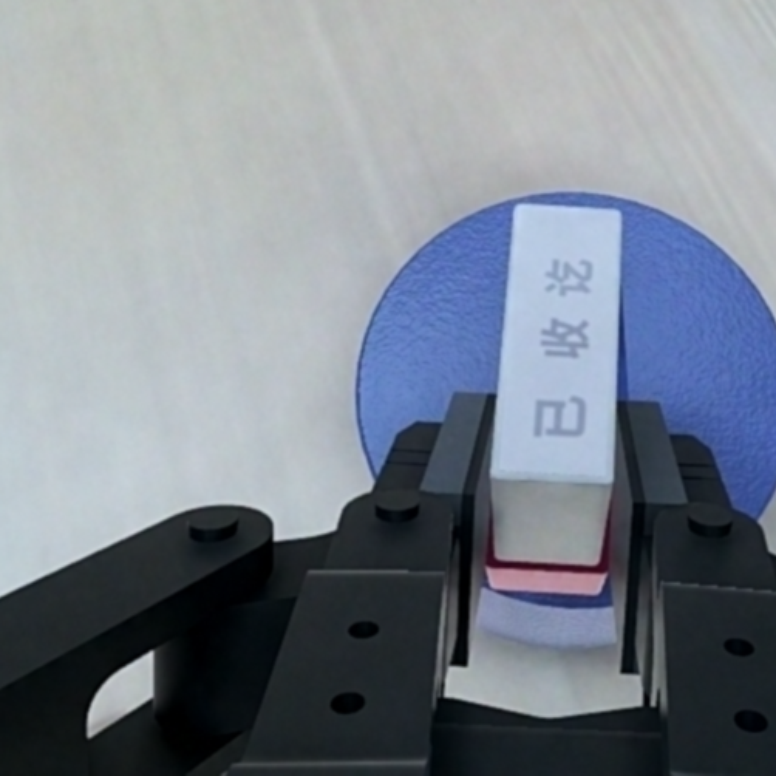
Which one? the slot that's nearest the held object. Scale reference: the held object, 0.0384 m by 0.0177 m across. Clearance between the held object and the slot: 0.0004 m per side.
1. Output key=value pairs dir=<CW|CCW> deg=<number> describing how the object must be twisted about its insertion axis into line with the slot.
dir=CCW deg=5

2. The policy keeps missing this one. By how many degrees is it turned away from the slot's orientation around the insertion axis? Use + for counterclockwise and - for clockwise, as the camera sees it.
-5°

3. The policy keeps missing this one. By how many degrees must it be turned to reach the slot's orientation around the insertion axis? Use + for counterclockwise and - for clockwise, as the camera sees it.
5°

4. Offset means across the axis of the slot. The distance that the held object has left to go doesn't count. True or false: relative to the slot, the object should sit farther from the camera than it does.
True

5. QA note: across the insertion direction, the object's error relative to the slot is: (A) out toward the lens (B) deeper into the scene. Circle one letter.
A

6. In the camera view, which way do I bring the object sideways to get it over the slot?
To the right

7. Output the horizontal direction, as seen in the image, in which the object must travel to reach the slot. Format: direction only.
right

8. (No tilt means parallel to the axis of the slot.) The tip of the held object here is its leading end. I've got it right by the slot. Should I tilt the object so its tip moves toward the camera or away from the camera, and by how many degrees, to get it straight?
Tip toward the camera, 4°

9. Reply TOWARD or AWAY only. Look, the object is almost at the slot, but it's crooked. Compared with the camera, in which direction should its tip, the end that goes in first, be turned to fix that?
TOWARD
